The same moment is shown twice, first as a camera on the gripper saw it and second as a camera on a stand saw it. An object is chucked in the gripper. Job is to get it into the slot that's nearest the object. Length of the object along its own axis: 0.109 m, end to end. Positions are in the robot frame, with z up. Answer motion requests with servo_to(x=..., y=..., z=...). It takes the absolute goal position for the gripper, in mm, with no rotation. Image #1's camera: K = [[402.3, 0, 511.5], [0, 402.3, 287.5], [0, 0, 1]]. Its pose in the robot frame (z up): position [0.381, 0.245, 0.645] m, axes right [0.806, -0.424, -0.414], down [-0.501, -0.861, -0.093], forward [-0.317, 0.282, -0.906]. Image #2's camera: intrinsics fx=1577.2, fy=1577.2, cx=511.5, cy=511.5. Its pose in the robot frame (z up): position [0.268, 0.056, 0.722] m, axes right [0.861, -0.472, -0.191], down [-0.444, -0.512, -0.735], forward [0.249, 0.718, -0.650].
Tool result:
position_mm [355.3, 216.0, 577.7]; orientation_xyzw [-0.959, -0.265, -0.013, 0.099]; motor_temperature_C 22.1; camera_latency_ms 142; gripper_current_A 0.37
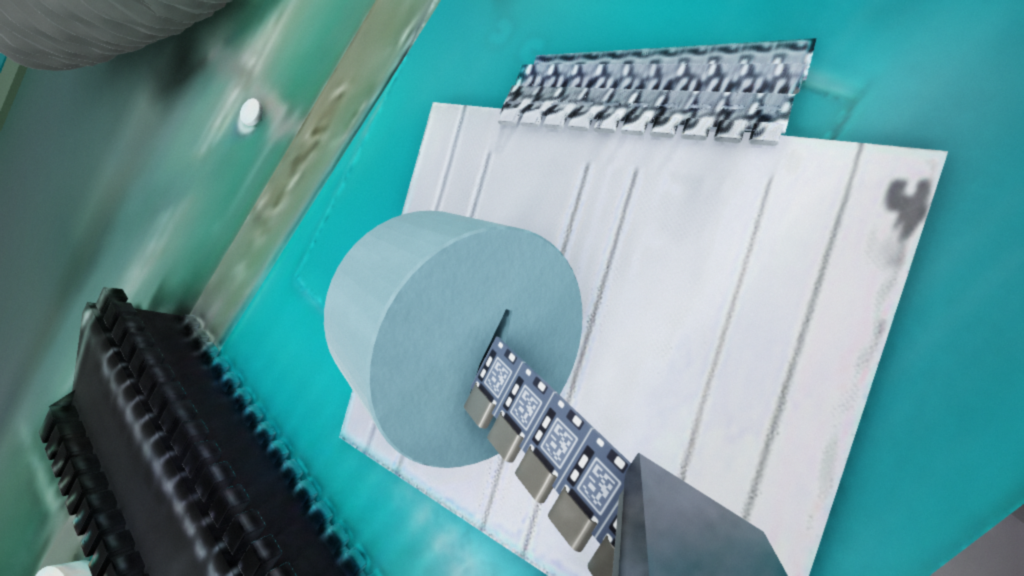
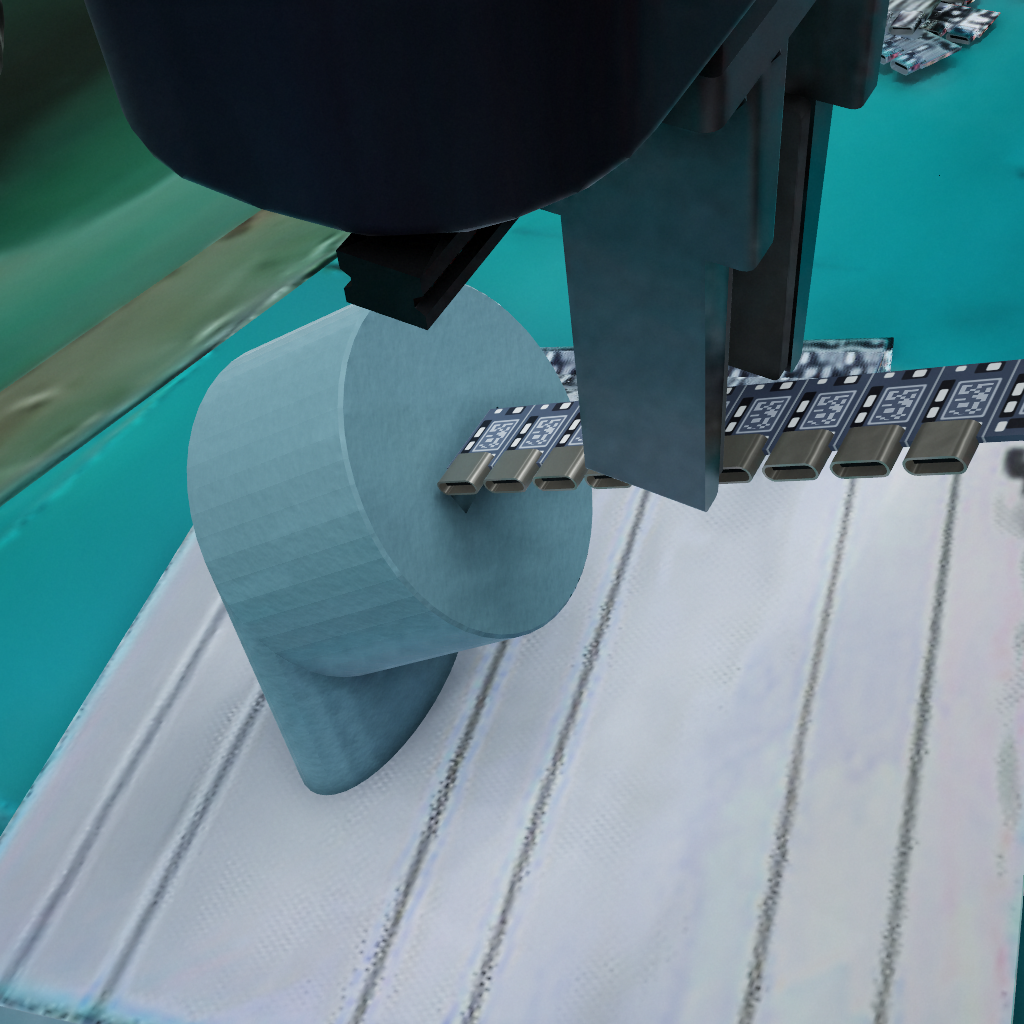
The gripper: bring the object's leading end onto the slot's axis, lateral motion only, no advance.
servo_to(x=359.7, y=217.4, z=573.9)
